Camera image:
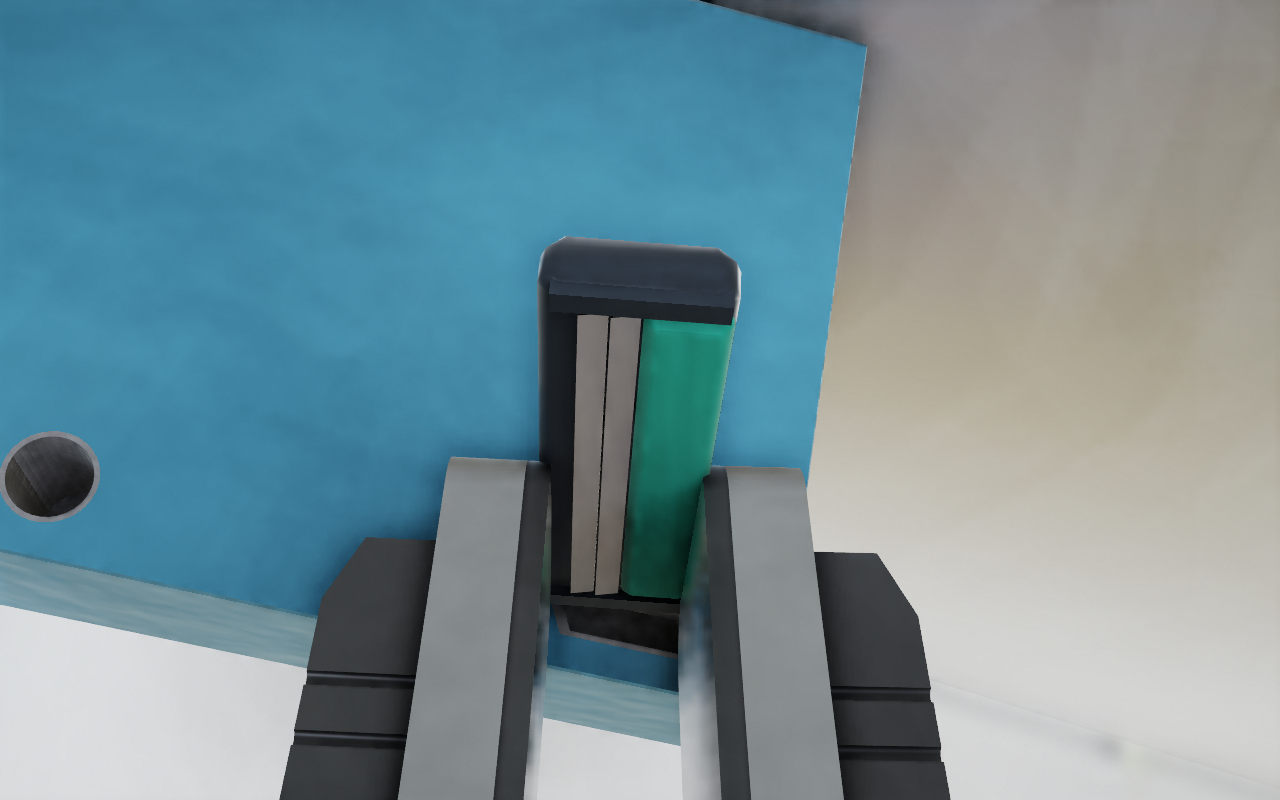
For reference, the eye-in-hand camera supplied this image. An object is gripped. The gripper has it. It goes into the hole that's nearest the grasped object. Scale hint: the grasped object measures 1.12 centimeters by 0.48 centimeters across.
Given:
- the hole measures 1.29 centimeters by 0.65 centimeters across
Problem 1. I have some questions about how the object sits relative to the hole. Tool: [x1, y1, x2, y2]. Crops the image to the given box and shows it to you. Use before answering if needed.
[270, 250, 820, 800]
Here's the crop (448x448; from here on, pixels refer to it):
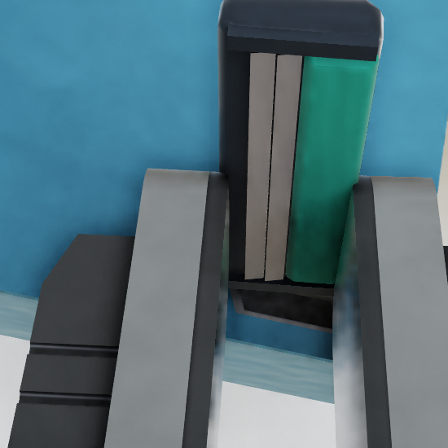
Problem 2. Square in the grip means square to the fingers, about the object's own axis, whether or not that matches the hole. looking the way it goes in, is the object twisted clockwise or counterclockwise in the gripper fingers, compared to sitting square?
clockwise
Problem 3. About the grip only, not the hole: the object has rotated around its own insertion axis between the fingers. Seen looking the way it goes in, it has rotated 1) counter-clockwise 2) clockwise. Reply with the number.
2
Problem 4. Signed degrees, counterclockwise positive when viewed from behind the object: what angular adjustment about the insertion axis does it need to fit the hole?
-5
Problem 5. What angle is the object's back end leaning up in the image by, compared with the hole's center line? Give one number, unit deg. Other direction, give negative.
13
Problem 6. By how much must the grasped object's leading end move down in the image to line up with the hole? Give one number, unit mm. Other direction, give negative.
0.6
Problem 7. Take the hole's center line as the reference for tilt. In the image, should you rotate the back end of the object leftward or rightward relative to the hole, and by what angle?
Rightward, 7°
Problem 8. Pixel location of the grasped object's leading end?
(281, 270)
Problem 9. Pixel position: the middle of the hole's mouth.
(305, 290)
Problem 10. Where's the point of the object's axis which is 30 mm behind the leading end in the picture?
(296, 86)
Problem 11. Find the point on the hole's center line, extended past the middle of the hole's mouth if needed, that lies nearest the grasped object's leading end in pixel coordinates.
(315, 278)
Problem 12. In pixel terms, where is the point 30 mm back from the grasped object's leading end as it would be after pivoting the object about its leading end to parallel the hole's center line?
(351, 170)
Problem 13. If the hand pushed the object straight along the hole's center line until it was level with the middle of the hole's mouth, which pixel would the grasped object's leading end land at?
(272, 283)
